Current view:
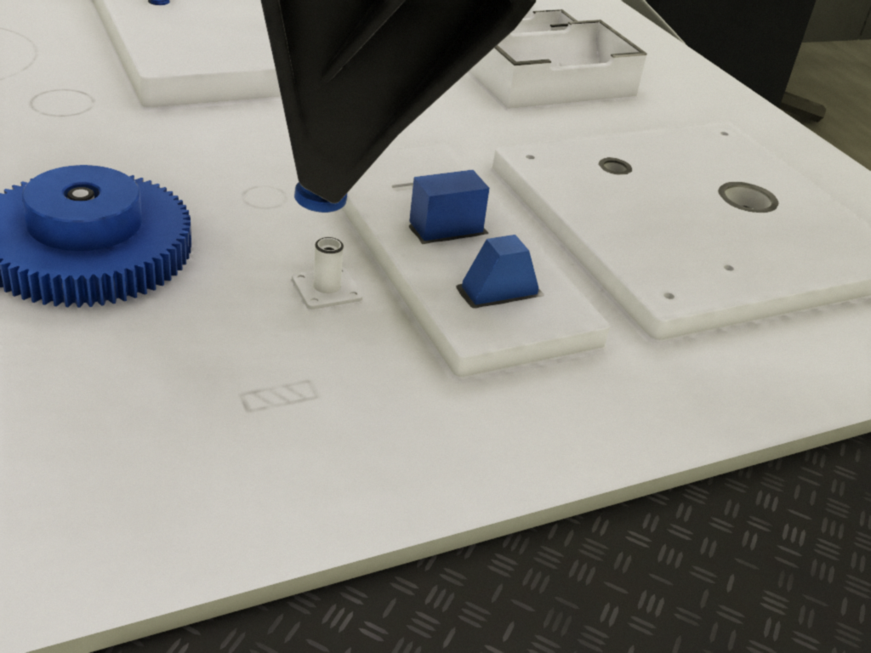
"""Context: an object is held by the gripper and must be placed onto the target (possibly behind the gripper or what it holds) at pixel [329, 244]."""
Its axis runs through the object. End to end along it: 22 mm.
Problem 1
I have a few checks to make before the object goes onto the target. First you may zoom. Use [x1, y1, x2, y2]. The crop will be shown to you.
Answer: [240, 160, 390, 310]
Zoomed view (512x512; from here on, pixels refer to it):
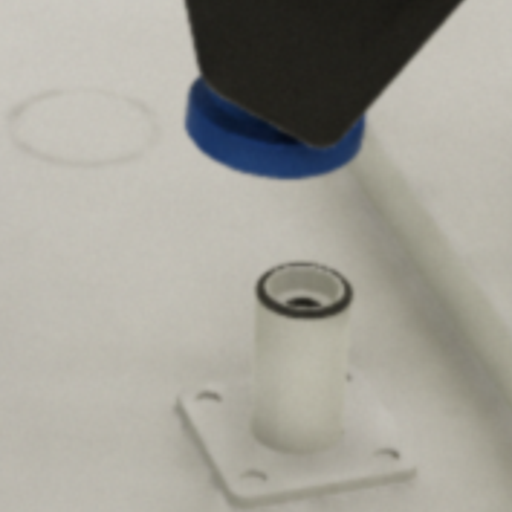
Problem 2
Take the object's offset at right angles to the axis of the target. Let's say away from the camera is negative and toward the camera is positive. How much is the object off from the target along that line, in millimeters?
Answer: +6.2 mm
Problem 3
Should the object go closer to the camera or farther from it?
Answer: Farther
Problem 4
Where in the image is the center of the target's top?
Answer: (304, 287)
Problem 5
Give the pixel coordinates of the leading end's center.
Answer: (273, 136)
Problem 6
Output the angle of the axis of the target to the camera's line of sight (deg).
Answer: 57
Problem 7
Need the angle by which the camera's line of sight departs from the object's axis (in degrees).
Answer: 61
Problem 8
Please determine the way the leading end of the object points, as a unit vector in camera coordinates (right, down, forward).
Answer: [-0.16, 0.80, 0.58]
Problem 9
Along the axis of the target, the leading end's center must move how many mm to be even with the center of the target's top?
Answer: 18.6 mm
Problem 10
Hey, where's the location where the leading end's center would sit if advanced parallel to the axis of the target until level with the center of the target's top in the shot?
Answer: (264, 324)
